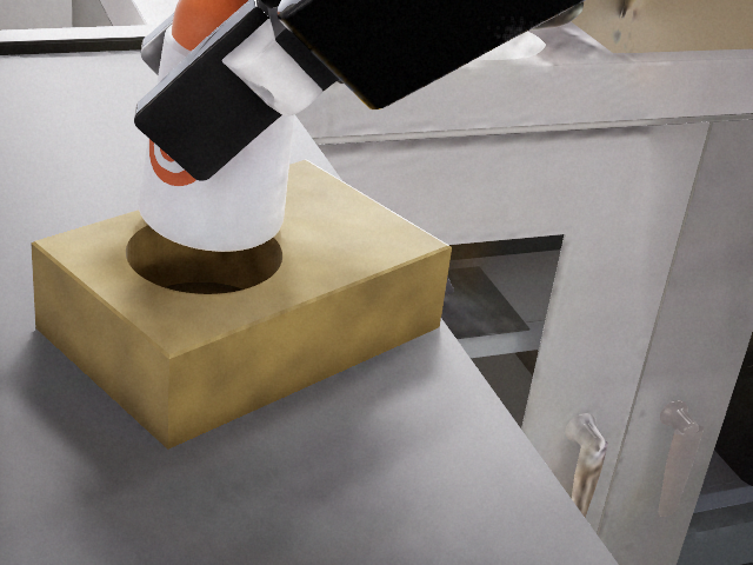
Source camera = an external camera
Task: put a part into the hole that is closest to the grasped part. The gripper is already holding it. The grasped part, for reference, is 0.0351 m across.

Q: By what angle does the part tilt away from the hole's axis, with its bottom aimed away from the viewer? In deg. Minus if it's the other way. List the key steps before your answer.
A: If it were straight, the part would be seen about 61° from end-on
It's seen about 60° from end-on
Its top leans 61 - 60 = 1° toward the viewer, so its bottom points away from the viewer
So: +1
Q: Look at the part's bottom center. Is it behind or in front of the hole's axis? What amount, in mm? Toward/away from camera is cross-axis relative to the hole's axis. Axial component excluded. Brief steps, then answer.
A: Bottom at (210, 217), hole at (204, 252)
Gap along the axis ≈ 2.4 mm
Pushed straight in, it lands at (209, 226)
Its miss has a component of 26.1 px away from the viewer
Scale that way ≈ 2.1 px/mm
Offset = 26.1 / 2.1 = 12.4 mm
So: Behind, 12.4 mm
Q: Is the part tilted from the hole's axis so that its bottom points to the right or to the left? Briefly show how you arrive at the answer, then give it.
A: Bottom at (210, 217)
10 mm back along its center line: (215, 181)
If it were straight, that would be at (211, 180)
The difference has a component of 3.7 px to the right
At about 4.23 px/mm, that's 3.7 / 4.23 = 0.9 mm
Its top leans asin(0.9 / 10) = 5° that way, so its bottom points to the left
So: Left
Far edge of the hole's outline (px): (206, 214)
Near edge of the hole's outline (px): (203, 294)
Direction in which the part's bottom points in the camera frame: [-0.19, 0.83, 0.52]
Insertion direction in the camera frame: [-0.10, 0.85, 0.52]
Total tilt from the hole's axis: 5°
